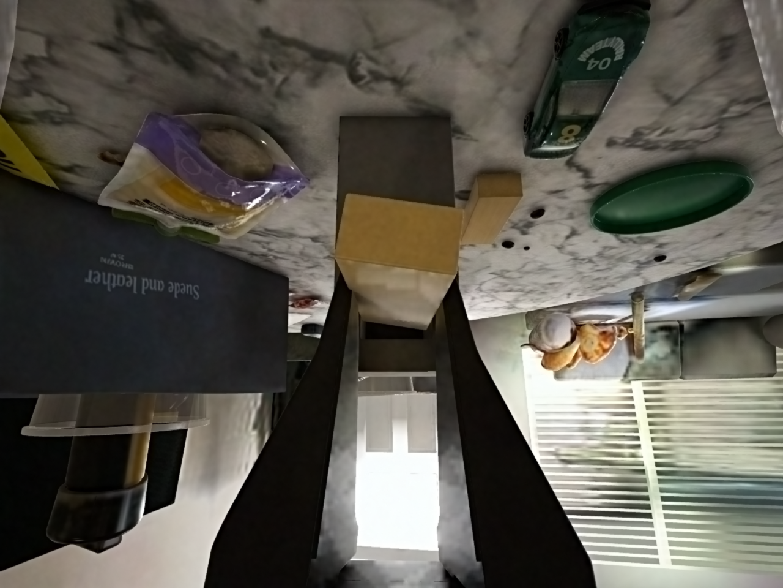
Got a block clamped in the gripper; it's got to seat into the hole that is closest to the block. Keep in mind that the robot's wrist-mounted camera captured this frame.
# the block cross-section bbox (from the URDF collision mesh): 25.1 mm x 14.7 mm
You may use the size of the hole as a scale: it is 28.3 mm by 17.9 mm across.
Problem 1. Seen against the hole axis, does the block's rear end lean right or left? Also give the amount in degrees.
Left, 1.1 degrees

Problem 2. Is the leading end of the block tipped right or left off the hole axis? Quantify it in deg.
Right, 1.1 degrees

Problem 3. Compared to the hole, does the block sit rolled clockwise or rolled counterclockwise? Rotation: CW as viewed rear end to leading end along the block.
Clockwise

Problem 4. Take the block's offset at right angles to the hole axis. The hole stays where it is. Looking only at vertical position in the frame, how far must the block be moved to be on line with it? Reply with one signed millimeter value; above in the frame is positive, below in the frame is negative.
-3 mm

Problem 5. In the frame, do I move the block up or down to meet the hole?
down

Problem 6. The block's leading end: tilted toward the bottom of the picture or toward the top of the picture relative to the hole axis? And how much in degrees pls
Up, 0.1 degrees

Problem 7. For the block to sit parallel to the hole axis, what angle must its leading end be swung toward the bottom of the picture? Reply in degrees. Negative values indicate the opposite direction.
0.1

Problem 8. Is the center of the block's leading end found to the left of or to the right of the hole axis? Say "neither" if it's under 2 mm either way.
neither

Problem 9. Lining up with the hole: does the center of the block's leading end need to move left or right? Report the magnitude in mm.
0 mm

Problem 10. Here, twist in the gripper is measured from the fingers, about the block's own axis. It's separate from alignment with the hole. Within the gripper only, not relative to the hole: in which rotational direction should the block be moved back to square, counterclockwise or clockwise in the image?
Counterclockwise

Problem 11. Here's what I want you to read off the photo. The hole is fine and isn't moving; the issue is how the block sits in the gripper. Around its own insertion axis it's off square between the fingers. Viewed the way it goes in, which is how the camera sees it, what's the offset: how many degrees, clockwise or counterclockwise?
8.3 degrees clockwise

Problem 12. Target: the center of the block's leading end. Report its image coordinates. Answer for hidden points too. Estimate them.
(397, 307)

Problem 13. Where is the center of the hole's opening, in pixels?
(396, 316)

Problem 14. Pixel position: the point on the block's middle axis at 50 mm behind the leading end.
(398, 268)

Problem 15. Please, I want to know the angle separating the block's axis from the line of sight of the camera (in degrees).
11.9 degrees

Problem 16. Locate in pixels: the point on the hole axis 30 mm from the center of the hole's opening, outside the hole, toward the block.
(399, 299)

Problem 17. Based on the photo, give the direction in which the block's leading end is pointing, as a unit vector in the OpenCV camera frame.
[0.01, 0.24, 0.97]

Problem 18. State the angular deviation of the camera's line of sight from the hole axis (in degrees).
10.8 degrees

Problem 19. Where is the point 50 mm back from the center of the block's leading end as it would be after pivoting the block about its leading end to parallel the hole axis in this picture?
(402, 268)

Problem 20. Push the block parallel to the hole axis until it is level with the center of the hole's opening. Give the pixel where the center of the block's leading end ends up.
(396, 308)

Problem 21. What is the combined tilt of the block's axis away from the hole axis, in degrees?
1.1 degrees
